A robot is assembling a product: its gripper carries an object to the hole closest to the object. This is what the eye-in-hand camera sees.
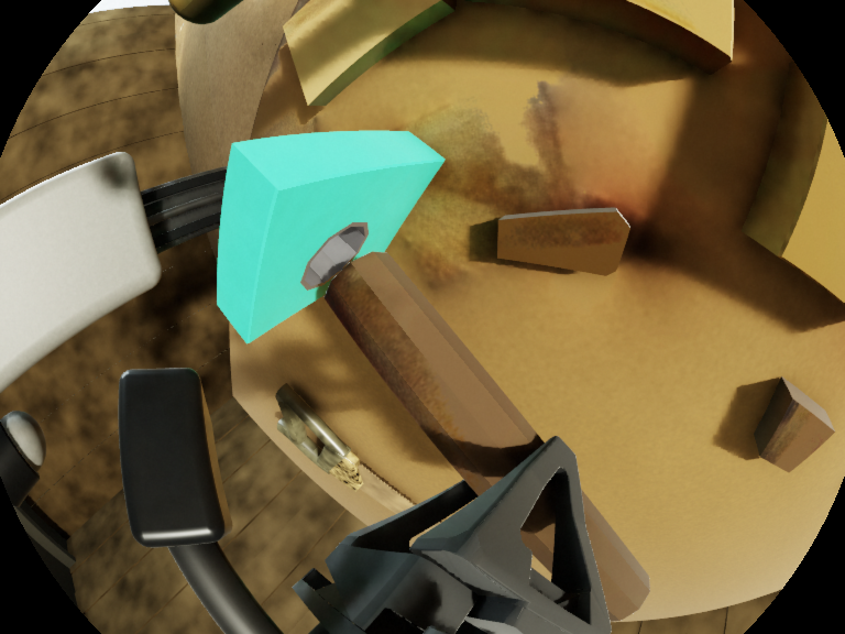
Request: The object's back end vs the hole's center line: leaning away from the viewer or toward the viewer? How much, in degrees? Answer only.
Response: toward, 10°
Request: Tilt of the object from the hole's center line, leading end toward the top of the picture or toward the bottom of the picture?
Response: up
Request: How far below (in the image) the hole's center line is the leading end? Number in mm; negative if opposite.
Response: 0.2
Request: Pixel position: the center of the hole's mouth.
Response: (336, 256)
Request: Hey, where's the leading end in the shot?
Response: (357, 278)
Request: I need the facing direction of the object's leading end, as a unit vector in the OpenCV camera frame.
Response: [-0.62, -0.76, 0.21]
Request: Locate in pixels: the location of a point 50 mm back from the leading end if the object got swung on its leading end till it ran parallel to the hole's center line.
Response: (437, 357)
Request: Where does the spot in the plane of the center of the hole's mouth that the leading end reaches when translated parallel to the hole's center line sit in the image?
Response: (336, 257)
